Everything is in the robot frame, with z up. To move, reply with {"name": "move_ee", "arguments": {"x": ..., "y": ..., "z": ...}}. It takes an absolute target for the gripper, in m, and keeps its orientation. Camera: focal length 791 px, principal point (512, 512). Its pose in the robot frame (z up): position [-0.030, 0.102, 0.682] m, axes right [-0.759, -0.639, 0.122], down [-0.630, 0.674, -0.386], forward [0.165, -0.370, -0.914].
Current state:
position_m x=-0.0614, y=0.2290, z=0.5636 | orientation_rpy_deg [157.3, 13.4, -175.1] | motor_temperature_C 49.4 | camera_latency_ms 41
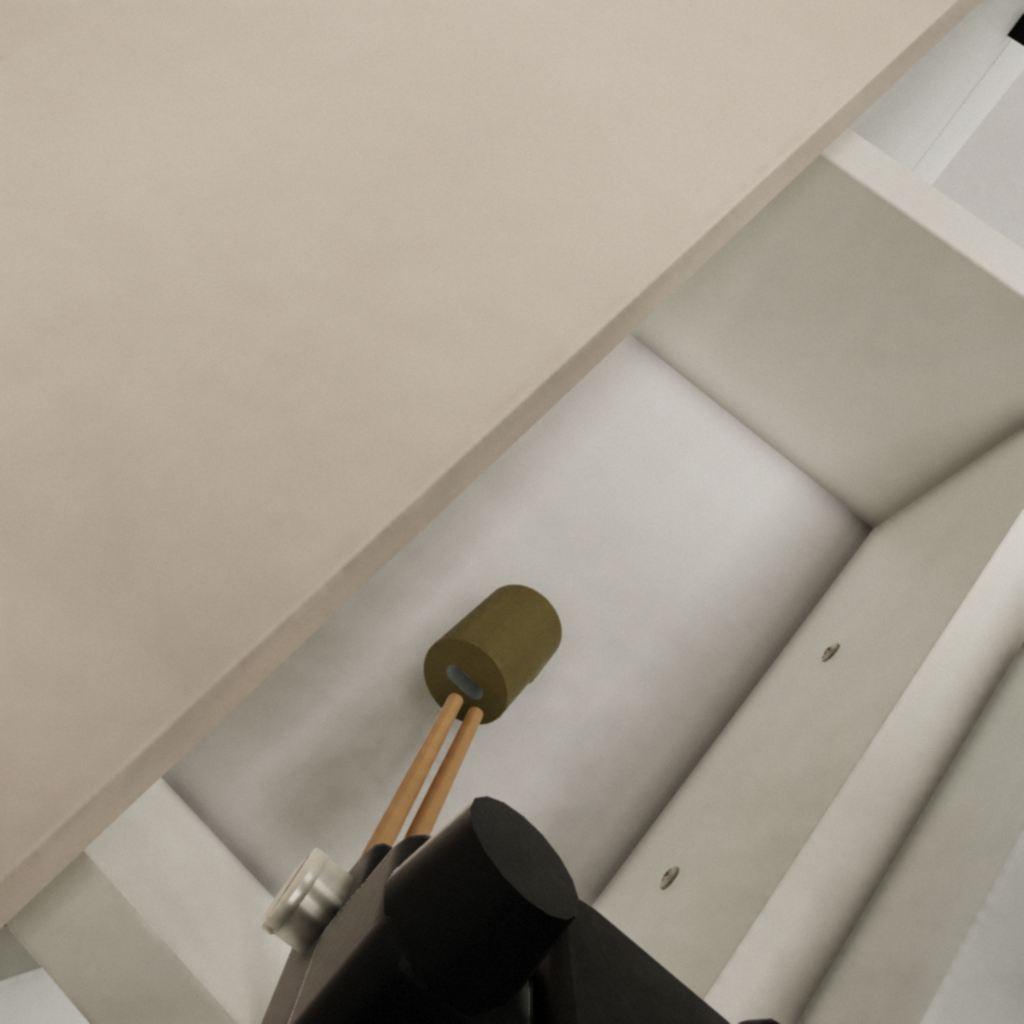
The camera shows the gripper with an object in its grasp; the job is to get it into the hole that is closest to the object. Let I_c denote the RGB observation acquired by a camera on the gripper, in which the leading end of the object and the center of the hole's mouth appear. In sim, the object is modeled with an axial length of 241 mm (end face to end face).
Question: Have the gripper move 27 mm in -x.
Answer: {"name": "move_ee", "arguments": {"x": -0.0884, "y": 0.2290, "z": 0.5636}}
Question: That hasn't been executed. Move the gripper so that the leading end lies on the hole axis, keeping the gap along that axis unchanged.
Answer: {"name": "move_ee", "arguments": {"x": -0.0559, "y": 0.2304, "z": 0.5617}}
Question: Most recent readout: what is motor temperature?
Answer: 49.4 C
